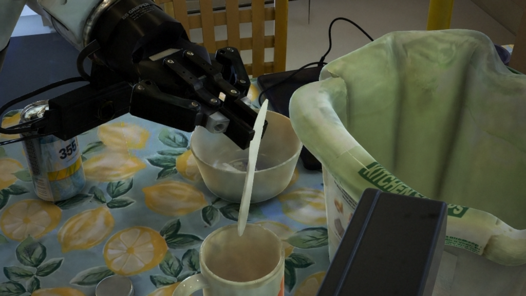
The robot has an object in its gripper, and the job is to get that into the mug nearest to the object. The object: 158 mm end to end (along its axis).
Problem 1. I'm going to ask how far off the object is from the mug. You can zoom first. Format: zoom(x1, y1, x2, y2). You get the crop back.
zoom(180, 156, 320, 296)
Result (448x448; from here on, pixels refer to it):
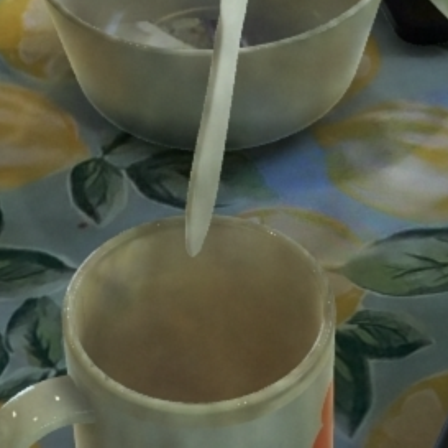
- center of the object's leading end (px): [192, 255]
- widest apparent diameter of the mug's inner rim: 249 px
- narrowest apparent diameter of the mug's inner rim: 178 px
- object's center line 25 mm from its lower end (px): [203, 195]
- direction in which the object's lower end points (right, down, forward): [-0.14, 0.79, 0.59]
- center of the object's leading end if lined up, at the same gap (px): [197, 285]
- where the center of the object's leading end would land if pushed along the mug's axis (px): [193, 278]

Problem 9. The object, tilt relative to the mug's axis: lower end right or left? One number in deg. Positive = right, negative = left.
-9

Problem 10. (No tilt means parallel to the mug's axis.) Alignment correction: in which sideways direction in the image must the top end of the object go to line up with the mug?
Left

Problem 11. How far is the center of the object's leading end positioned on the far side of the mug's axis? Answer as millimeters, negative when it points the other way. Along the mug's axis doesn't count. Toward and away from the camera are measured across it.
13
